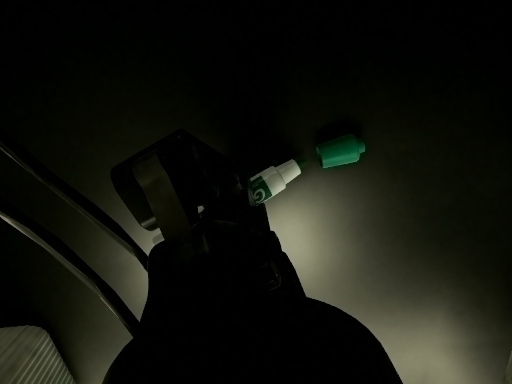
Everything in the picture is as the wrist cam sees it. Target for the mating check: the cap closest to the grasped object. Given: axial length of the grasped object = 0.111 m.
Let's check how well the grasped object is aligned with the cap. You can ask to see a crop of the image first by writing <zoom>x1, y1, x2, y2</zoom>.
<zoom>240, 120, 340, 220</zoom>
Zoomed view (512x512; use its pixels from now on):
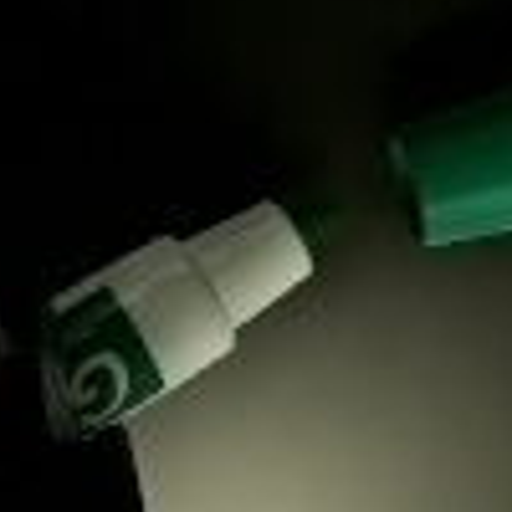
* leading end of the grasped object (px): [335, 208]
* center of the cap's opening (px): [406, 189]
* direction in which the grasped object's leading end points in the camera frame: [0.85, -0.52, 0.07]
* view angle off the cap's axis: 81 degrees
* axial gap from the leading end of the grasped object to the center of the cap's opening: 0.0092 m
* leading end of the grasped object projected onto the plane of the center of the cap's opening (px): [404, 190]

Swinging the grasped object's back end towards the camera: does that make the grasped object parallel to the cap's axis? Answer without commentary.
no

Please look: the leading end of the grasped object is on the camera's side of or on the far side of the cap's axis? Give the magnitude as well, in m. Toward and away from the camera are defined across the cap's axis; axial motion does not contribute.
Hard to tell from this view: somewhere between 0.0000 m and 0.0170 m to the far side. I'd look again from closer, or from another side.

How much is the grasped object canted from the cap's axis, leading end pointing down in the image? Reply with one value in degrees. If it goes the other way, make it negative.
-16
